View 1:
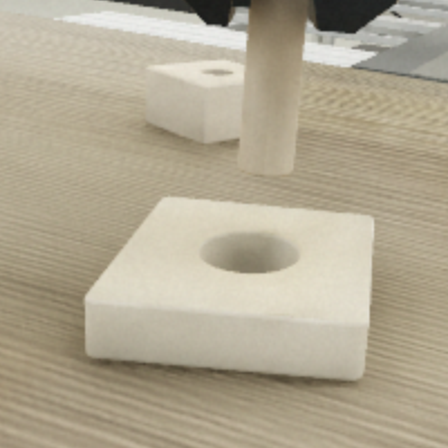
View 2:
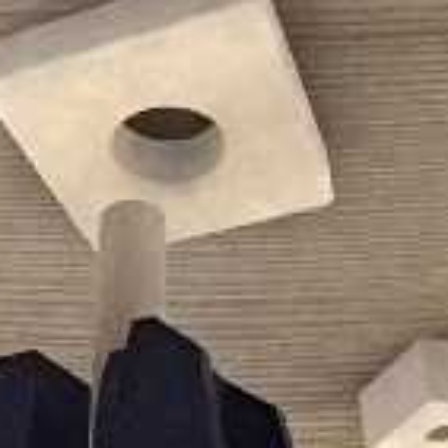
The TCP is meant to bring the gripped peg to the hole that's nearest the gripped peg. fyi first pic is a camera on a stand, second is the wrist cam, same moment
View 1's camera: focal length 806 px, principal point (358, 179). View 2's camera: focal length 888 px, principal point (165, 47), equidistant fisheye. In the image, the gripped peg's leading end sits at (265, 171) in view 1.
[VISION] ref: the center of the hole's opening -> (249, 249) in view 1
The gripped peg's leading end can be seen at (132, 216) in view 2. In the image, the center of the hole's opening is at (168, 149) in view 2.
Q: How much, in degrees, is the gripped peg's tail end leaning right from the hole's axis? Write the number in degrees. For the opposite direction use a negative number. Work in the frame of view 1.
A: 1.3
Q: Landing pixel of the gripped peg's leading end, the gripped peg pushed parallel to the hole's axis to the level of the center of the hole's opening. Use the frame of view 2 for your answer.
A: (136, 127)
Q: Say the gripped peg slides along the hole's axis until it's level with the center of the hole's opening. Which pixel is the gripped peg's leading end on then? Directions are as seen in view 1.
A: (259, 266)
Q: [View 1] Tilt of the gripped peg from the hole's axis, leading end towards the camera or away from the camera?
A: Towards
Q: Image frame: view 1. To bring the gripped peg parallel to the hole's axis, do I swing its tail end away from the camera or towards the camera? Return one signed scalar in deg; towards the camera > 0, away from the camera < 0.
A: 3.5
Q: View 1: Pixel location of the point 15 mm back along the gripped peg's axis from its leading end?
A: (272, 79)
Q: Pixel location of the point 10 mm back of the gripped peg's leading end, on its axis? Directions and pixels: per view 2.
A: (131, 278)
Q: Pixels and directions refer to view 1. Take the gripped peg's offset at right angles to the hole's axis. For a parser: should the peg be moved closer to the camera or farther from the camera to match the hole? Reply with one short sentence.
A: It should be moved farther from the camera.
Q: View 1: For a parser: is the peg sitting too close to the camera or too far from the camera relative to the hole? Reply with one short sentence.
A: It is too close to the camera.
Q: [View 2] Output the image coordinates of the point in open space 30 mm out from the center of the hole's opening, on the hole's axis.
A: (167, 316)
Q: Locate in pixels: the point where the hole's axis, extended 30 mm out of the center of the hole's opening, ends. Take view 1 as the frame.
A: (258, 83)
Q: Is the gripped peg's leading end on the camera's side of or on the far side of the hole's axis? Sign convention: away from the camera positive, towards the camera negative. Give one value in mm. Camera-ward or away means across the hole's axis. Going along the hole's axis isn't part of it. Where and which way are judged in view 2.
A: -4.9
